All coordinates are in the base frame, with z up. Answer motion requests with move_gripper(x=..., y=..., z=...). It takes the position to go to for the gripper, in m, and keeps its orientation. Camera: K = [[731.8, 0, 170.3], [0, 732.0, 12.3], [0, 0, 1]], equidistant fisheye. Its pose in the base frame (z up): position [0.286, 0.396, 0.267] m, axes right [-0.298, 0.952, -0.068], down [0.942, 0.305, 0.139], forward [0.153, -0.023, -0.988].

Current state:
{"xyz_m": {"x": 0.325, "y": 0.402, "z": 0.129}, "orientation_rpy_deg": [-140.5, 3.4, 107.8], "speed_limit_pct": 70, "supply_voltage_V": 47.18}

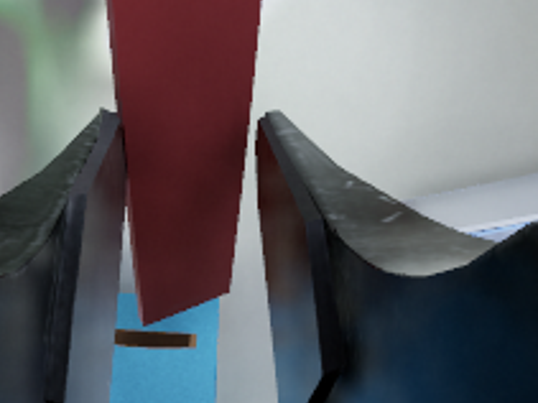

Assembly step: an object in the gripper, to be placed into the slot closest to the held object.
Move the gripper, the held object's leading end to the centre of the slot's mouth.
move_gripper(x=0.351, y=0.396, z=0.114)
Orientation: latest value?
[-140.5, 3.4, 107.8]
